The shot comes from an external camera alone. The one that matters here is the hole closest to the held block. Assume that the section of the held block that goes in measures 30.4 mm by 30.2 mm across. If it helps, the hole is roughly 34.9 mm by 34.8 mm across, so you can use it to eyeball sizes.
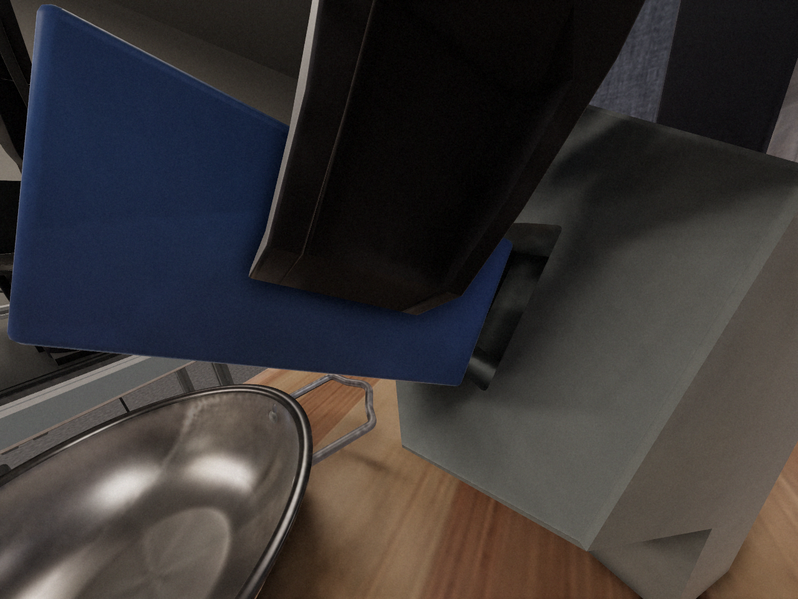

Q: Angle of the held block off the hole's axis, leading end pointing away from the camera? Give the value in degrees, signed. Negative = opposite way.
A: +4.2

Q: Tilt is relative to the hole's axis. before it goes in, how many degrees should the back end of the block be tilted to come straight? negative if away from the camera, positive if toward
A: -4.2°

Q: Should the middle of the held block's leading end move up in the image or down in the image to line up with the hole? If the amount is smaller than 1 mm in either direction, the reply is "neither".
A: up

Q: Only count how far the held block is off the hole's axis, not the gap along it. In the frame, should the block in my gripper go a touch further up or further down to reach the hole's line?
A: up

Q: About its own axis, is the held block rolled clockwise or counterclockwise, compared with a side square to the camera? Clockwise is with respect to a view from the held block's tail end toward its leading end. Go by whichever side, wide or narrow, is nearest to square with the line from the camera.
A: clockwise

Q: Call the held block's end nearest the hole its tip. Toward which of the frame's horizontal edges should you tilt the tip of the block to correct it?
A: Toward the bottom edge

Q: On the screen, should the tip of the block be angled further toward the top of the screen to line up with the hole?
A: No

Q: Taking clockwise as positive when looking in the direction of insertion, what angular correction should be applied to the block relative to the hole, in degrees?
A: 2.0°

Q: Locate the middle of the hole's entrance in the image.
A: x=470, y=290

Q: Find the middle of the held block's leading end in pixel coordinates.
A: x=446, y=298

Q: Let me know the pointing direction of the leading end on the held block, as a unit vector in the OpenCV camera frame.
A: [0.86, 0.23, 0.46]

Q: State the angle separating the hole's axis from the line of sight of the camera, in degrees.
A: 52.5

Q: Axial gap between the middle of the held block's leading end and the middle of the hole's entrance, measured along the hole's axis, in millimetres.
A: 5.4 mm

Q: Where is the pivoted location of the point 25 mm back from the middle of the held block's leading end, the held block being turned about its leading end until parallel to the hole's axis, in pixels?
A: x=348, y=262

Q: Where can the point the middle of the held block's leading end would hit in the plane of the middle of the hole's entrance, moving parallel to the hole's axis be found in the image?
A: x=463, y=304

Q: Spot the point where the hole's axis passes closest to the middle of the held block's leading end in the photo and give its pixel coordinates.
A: x=453, y=283
